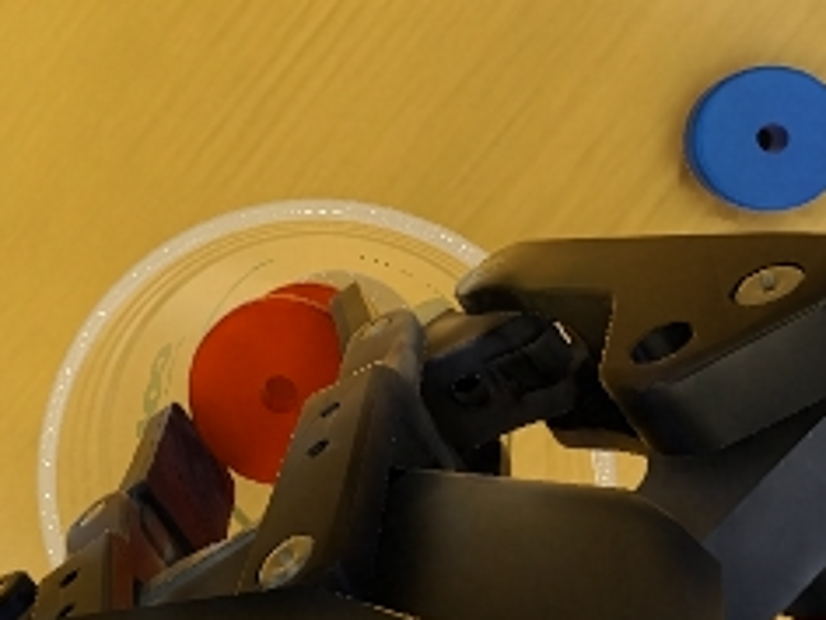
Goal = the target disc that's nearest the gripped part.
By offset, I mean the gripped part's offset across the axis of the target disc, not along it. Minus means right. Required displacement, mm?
-3.1 mm

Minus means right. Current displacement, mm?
3.1 mm
